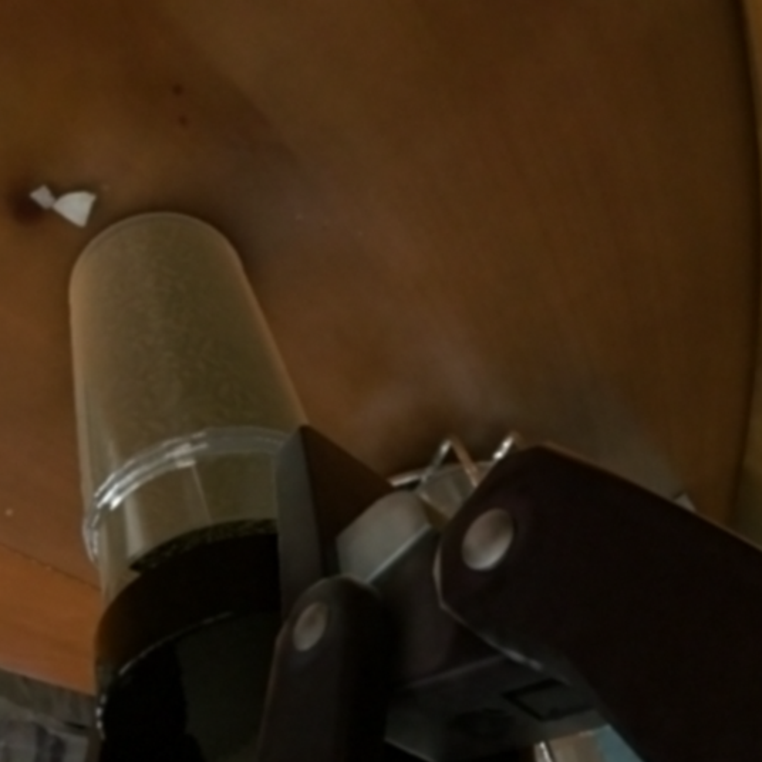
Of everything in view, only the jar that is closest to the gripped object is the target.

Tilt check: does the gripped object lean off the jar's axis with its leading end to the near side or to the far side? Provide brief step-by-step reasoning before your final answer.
If it were straight, the gripped object would be seen about 65° from end-on
It's seen about 54° from end-on
Its rear end leans 65 - 54 = 11° to the near side, so its leading end points to the far side
=> far side
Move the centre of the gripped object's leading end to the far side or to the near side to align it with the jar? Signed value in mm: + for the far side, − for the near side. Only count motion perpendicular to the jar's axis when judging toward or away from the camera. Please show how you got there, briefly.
Leading end at (242, 641), jar at (228, 591)
Gap along the axis ≈ 9.1 mm
Pushed straight on, it lands at (230, 590)
Its miss has a component of 0.5 px to the near side
Scale that way ≈ 3.16 px/mm
Offset = 0.5 / 3.16 = 0.2 mm
=> +0.2
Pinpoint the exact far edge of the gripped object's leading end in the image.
(258, 714)
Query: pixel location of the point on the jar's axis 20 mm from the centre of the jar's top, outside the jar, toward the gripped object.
(255, 708)
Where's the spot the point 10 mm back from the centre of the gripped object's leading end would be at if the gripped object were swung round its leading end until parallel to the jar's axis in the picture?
(256, 702)
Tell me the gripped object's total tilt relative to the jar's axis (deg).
11 degrees
